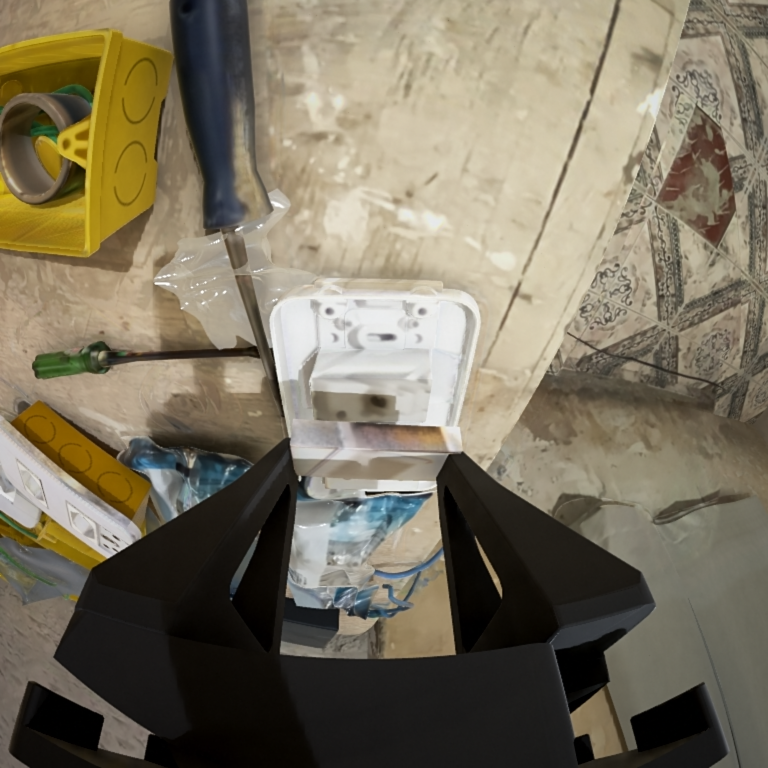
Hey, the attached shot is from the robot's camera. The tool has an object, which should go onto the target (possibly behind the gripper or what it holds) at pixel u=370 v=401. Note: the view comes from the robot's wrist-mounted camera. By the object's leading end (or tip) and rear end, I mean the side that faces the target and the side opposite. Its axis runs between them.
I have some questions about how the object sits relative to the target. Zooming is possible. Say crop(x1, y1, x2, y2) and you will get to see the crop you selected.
crop(230, 250, 530, 550)
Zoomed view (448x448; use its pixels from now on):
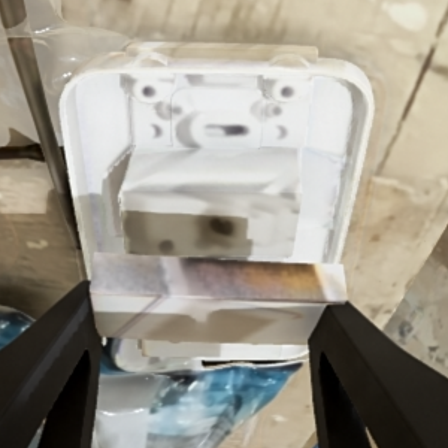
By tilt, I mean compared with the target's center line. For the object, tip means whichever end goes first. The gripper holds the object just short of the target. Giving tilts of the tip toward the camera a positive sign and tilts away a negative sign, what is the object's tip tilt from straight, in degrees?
+15°
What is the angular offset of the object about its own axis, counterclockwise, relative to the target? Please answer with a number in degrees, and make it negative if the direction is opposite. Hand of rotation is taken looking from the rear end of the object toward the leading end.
-6
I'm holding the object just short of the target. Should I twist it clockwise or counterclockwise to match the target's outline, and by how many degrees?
Counterclockwise, 6 degrees.
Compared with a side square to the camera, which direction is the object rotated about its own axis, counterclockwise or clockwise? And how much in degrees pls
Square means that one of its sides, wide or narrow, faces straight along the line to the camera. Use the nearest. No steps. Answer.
Clockwise, 7°
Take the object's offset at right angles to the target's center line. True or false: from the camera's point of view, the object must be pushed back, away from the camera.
True
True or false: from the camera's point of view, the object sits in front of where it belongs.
True
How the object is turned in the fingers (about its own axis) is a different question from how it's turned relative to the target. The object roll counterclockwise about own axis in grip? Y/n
No
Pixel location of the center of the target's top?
(209, 226)
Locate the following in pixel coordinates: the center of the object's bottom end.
(211, 292)
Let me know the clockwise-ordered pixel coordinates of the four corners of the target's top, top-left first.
(116, 188), (304, 192), (293, 259), (124, 255)
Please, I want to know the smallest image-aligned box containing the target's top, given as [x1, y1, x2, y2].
[116, 188, 304, 259]
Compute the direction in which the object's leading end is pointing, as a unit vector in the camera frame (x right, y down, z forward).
[-0.02, -0.81, 0.58]
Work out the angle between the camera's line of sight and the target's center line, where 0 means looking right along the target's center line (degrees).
42°
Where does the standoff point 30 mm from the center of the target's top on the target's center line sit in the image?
(208, 316)
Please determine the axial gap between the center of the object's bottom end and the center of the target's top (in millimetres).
34 mm
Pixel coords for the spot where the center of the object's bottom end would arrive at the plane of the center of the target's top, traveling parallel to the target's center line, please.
(212, 189)
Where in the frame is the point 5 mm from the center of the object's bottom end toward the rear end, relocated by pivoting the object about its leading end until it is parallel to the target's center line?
(211, 311)
